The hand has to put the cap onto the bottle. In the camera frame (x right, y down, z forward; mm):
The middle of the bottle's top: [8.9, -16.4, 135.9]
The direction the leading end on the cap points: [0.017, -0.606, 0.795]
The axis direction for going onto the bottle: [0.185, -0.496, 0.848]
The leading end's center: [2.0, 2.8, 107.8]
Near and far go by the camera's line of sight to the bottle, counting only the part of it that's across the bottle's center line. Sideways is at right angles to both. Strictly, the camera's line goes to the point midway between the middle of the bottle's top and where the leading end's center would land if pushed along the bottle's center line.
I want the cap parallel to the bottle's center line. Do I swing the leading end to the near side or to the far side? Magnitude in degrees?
far side, 4°
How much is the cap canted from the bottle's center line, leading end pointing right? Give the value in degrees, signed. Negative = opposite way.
-11
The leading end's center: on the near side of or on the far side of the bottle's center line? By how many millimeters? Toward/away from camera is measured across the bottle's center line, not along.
far side, 2.4 mm
